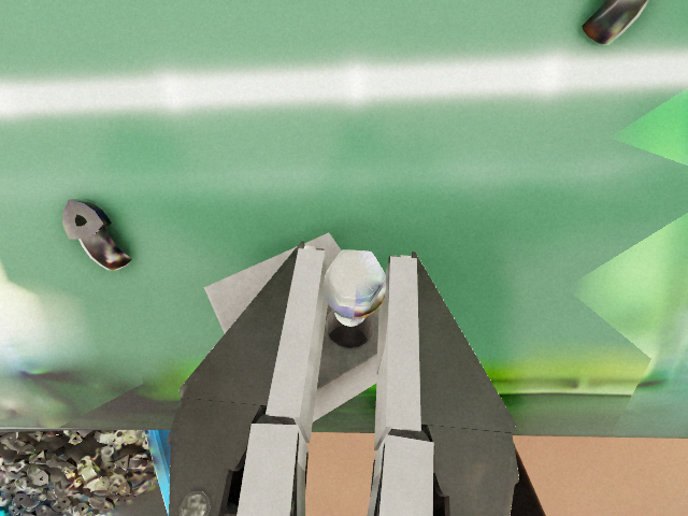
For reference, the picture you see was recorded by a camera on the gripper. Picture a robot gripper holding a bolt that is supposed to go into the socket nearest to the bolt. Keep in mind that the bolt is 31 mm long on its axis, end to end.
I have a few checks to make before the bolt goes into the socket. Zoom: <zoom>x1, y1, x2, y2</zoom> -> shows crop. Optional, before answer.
<zoom>260, 210, 430, 380</zoom>
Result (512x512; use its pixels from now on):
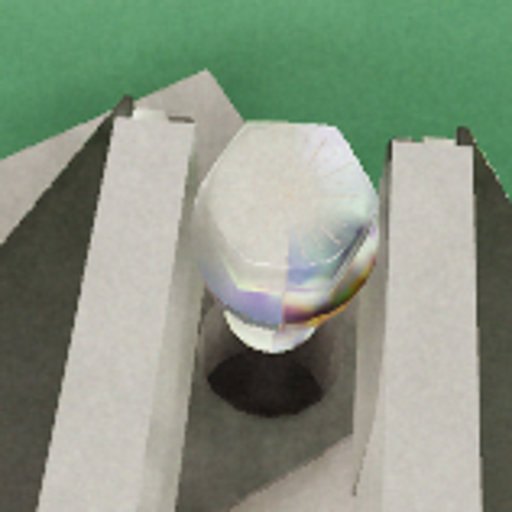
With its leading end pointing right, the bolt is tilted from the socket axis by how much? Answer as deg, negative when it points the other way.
0
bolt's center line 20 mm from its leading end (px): [282, 240]
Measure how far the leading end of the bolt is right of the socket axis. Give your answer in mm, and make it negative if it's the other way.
0
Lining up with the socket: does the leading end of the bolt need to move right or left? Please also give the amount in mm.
0 mm
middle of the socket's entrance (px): [270, 347]
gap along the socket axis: 11 mm
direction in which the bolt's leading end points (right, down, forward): [-0.02, 0.40, 0.92]
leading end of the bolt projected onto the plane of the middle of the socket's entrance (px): [267, 348]
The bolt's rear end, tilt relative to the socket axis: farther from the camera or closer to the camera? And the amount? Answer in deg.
10 degrees closer
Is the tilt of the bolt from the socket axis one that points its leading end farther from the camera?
yes
